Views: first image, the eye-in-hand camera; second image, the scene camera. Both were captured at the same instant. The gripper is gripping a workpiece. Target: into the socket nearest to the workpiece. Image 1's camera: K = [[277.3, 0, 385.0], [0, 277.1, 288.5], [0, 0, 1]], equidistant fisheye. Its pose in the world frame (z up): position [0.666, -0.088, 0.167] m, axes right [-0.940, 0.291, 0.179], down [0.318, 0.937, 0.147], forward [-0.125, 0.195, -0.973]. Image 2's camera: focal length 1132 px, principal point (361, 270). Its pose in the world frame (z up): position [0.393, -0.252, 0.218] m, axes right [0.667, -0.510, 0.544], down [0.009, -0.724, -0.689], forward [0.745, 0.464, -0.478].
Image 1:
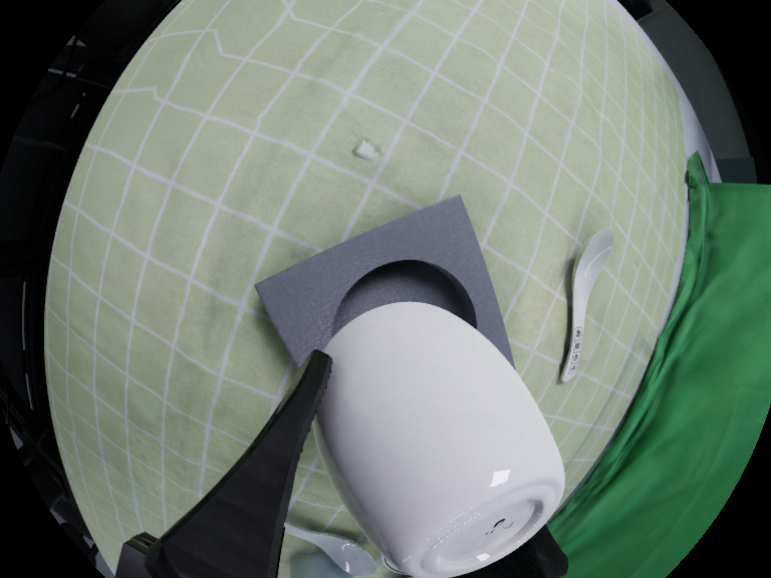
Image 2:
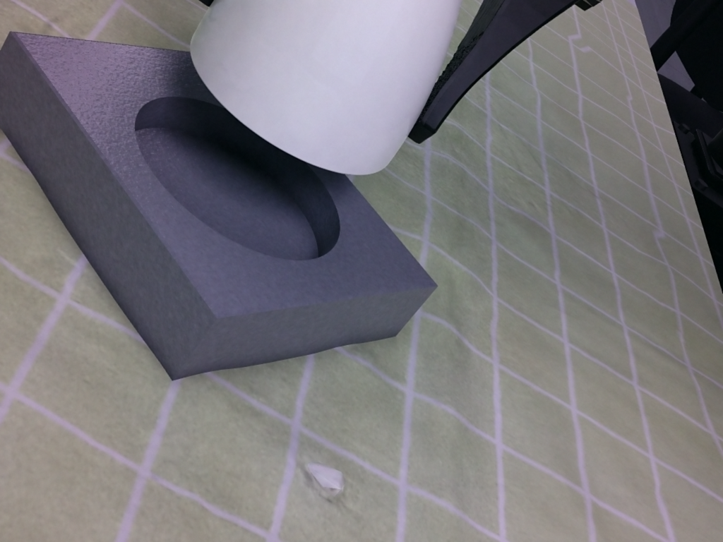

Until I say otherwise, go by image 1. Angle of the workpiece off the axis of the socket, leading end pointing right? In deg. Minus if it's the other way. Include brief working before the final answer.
Leading end at (403, 390)
50 mm back along its center line: (451, 469)
If it were straight, that would be at (445, 471)
The difference has a component of 5.9 px right
At about 3.42 px/mm, that's 5.9 / 3.42 = 1.7 mm
Its rear end leans asin(1.7 / 50) = 2° that way, so its leading end points left
Answer: -2

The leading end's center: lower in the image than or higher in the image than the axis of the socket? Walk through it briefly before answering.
Leading end at (403, 390), socket at (409, 338)
Gap along the axis ≈ 25.5 mm
Pushed straight in, it lands at (391, 366)
Its miss has a component of 26.3 px down in the image
Scale that way ≈ 1.83 px/mm
Offset = 26.3 / 1.83 = 14.4 mm
Answer: lower
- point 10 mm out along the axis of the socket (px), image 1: (415, 345)
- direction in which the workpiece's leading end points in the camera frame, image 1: [-0.21, -0.14, 0.97]
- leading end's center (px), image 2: (292, 99)
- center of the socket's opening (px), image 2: (240, 175)
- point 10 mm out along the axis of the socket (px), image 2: (255, 152)
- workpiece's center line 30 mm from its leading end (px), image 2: (338, 27)
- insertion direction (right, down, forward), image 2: [-0.54, 0.69, 0.48]
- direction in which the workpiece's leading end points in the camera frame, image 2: [-0.52, 0.69, 0.50]
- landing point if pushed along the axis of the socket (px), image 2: (254, 155)
